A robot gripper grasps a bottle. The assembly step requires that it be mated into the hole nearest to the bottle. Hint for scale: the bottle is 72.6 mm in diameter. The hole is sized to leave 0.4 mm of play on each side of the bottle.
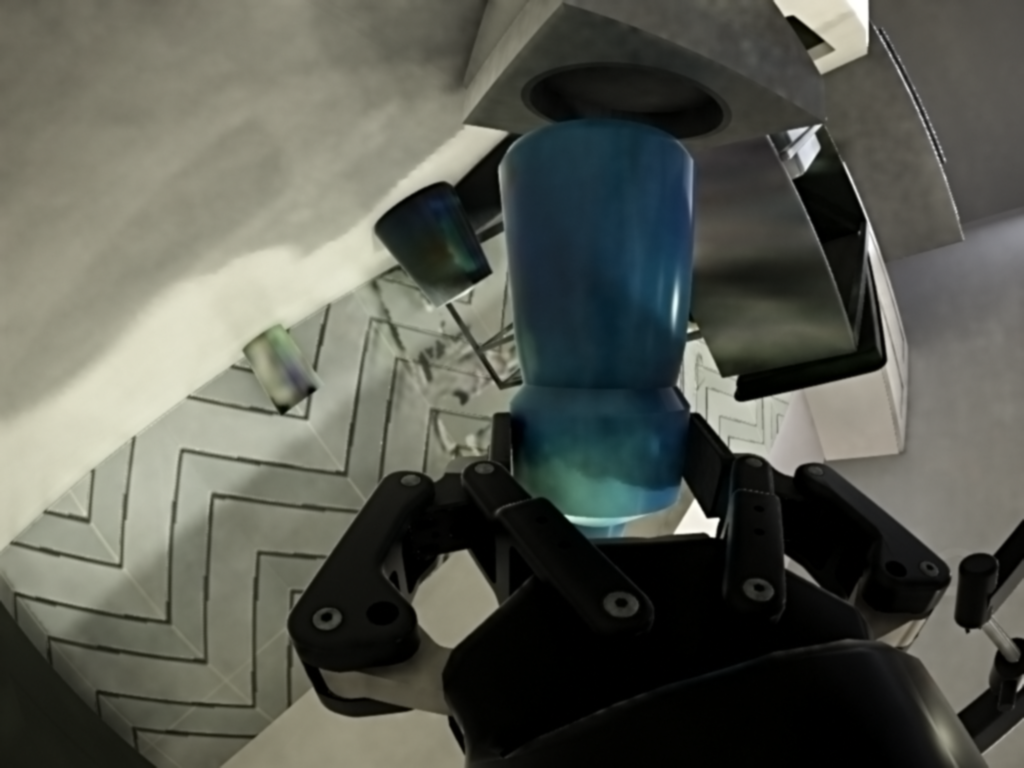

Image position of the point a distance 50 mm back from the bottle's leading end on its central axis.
(600, 290)

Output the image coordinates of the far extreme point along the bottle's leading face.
(597, 189)

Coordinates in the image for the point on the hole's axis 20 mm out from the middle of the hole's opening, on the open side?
(622, 157)

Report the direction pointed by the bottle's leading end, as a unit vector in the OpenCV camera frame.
[0.00, -1.00, -0.07]

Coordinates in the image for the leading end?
(597, 159)

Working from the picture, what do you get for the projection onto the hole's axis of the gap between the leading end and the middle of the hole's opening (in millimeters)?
22 mm

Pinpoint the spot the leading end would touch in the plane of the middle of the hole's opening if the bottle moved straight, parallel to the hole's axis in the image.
(601, 106)

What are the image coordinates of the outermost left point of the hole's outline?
(529, 101)

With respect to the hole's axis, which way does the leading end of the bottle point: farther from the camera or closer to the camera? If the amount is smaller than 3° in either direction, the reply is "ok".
Farther

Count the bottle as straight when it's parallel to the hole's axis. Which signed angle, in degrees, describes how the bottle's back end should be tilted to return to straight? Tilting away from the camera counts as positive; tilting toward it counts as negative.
+8°

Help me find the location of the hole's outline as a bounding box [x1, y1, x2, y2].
[529, 66, 723, 140]

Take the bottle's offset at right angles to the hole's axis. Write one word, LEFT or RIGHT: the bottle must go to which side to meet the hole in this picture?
RIGHT

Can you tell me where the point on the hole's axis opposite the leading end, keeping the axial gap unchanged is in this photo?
(622, 162)

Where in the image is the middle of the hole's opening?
(626, 109)
